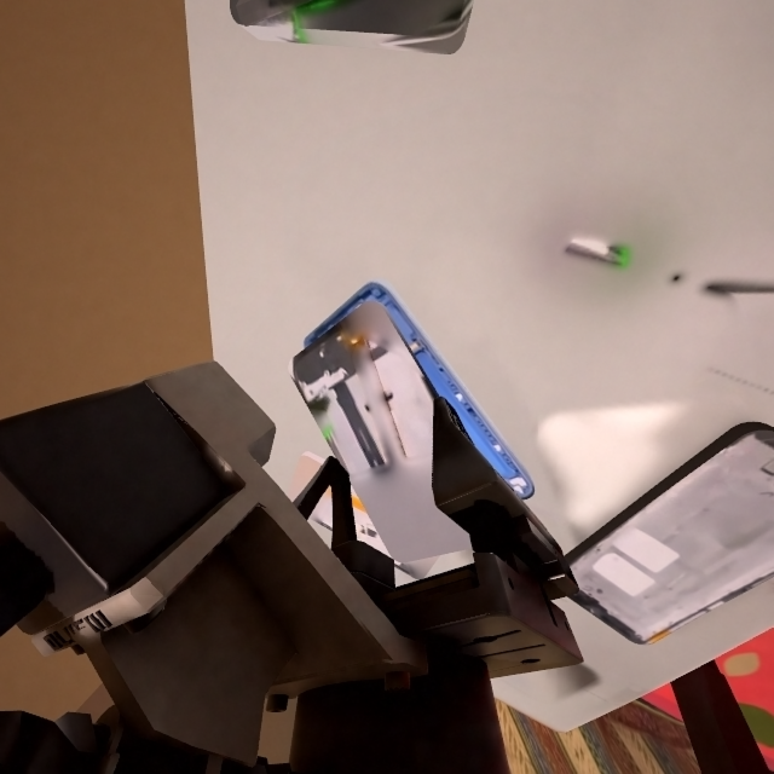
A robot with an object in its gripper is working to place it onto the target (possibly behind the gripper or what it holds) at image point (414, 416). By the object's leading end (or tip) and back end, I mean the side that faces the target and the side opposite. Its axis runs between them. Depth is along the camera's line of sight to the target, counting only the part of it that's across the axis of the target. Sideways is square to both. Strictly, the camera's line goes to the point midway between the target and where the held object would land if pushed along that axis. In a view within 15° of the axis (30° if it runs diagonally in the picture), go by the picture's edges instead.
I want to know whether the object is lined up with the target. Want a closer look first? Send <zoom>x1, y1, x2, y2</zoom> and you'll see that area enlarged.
<zoom>180, 150, 660, 630</zoom>
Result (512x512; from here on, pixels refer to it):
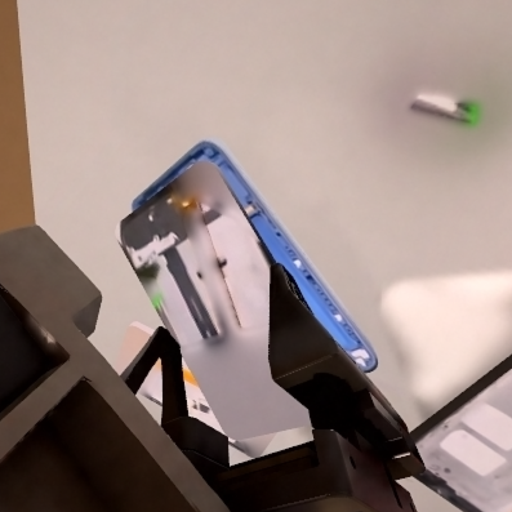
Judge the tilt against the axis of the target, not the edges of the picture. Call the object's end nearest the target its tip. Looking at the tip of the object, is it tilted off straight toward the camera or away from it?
Away
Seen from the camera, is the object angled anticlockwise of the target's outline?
No
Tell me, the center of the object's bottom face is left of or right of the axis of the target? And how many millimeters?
Left, 4.1 mm
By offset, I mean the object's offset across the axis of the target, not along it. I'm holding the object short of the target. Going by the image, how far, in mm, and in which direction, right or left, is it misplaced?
4.1 mm, left
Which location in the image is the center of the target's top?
(249,283)
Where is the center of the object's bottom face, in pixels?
(226,309)
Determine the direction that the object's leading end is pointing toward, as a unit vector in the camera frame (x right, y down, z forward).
[0.31, -0.17, 0.93]
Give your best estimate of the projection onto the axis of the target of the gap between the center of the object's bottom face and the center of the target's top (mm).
35.0 mm
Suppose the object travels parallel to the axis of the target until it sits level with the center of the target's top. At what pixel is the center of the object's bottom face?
(245,279)
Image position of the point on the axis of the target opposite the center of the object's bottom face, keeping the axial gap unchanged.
(232,315)
